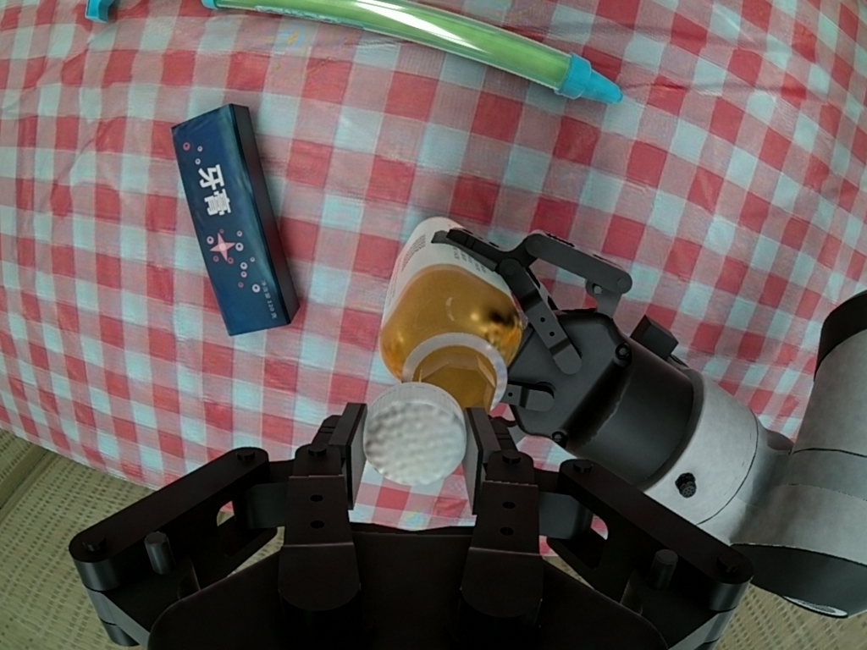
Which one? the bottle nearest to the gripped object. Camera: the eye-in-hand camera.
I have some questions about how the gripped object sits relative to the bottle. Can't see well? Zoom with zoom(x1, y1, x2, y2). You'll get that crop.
zoom(300, 280, 550, 530)
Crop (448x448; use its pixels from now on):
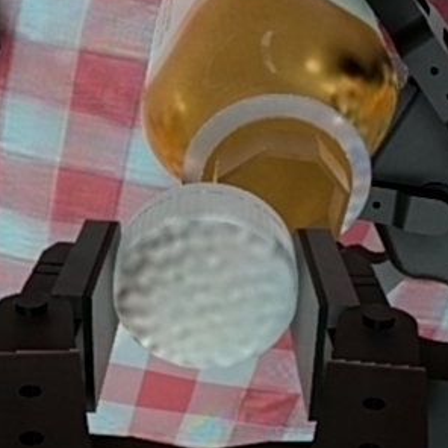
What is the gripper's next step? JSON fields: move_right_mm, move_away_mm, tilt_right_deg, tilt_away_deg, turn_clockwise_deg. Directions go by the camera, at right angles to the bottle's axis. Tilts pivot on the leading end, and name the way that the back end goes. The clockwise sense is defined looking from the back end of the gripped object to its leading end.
{"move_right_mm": 15.3, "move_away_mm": -4.9, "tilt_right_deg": -1, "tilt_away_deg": 8, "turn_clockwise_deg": 0}
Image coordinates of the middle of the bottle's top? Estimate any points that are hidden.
(279, 210)
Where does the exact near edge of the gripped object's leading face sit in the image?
(202, 182)
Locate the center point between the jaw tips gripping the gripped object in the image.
(205, 282)
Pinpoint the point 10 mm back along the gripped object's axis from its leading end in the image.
(205, 288)
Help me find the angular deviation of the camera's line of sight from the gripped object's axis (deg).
30°
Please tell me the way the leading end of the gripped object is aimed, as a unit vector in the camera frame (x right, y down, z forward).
[-0.02, -0.30, 0.95]
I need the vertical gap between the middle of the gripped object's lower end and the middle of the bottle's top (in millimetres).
10.6 mm
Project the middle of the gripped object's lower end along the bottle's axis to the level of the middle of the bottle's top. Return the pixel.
(207, 231)
